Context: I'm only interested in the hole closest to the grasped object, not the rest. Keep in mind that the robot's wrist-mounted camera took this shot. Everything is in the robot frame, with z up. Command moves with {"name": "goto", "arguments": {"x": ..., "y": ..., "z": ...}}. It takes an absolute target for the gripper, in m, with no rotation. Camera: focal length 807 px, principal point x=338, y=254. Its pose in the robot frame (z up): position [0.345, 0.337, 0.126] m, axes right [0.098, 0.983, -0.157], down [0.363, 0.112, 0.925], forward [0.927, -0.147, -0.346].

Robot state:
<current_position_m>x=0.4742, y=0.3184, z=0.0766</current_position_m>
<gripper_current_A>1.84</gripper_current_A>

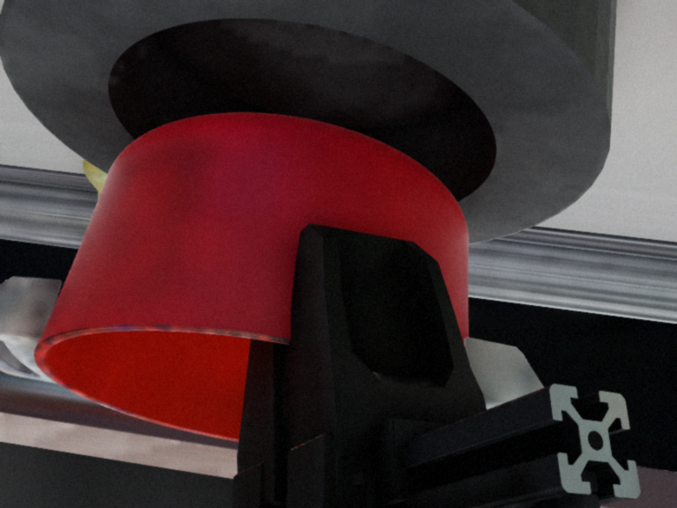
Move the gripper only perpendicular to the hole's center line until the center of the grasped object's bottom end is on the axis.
{"name": "goto", "arguments": {"x": 0.4639, "y": 0.3204, "z": 0.0766}}
